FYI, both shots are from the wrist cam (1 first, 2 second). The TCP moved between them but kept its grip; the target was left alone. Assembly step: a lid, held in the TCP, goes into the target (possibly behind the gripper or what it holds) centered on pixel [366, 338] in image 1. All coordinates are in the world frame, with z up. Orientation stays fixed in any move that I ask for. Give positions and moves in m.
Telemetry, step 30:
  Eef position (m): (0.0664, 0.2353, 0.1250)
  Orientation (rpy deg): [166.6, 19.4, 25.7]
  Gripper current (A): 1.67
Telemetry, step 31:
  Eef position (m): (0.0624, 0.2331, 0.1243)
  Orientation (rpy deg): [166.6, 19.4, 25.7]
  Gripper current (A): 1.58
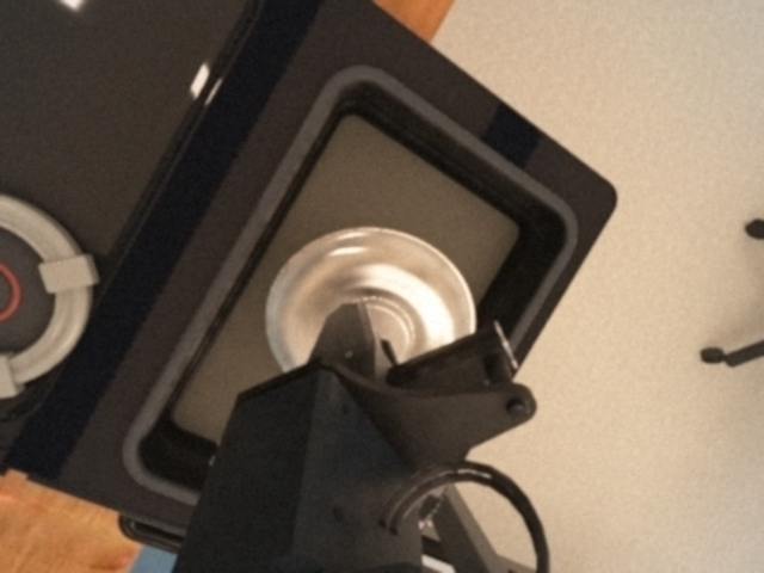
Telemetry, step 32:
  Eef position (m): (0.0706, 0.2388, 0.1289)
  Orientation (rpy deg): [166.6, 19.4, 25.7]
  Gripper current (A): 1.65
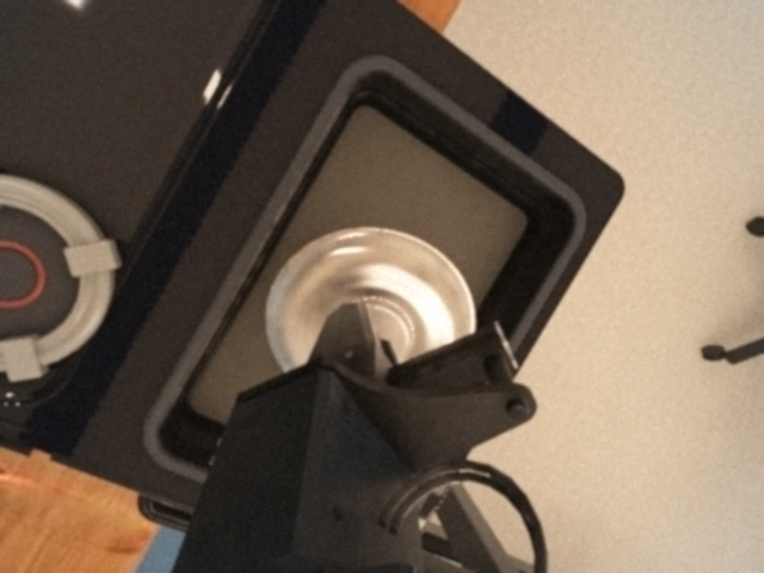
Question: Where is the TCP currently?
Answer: (0.0706, 0.2388, 0.1289)

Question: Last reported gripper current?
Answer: 1.65 A

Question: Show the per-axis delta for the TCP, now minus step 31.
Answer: (0.0082, 0.0057, 0.0046)
